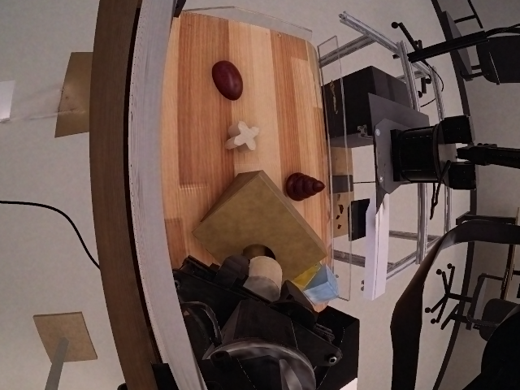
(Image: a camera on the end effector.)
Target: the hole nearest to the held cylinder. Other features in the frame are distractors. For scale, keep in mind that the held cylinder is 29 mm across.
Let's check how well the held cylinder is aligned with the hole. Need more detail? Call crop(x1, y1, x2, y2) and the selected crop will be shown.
crop(200, 220, 300, 320)
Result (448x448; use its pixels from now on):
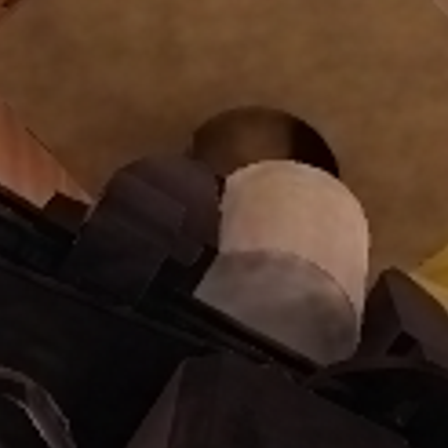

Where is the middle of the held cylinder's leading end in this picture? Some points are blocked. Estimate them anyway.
(284, 233)

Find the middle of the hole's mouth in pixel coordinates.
(258, 180)

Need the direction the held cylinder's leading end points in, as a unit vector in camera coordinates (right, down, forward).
[0.12, -0.21, 0.97]

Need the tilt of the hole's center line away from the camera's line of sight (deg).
27.4°

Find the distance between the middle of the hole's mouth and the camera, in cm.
21.6 cm

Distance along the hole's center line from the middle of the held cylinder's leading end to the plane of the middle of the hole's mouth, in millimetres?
20.9 mm

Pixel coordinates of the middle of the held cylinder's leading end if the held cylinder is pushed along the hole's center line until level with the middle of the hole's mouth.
(296, 180)

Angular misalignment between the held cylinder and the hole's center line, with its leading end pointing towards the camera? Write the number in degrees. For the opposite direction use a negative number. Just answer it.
0.7

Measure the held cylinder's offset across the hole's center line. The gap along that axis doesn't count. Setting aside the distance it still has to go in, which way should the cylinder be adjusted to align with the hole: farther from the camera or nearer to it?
Farther

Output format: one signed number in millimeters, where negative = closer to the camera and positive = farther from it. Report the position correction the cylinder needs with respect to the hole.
2.1

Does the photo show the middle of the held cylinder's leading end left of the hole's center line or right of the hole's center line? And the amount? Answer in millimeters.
right, 6.9 mm

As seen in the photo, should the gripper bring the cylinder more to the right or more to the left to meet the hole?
It should bring it more to the left.
